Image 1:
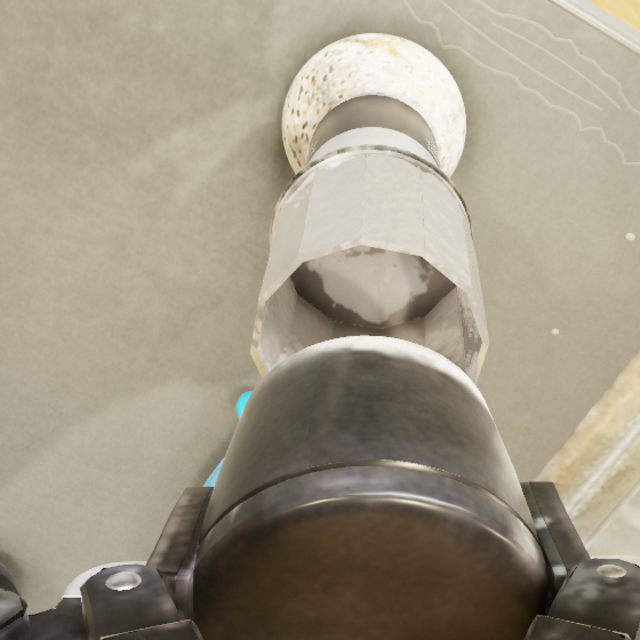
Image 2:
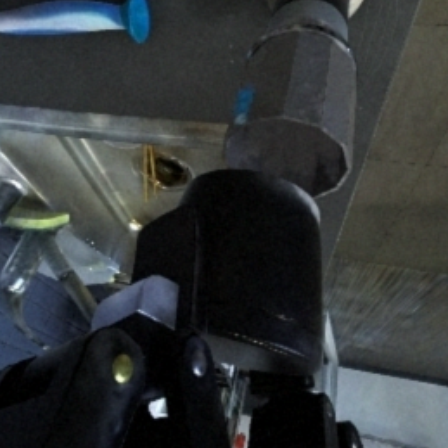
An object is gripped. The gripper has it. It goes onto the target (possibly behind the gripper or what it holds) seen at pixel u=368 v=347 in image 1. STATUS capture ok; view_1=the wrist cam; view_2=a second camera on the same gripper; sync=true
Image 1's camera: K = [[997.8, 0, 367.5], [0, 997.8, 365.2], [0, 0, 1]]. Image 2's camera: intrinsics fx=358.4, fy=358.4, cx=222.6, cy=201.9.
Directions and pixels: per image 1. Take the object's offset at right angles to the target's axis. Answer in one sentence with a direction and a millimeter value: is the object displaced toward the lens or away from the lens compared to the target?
It is displaced 11 mm away from the lens.
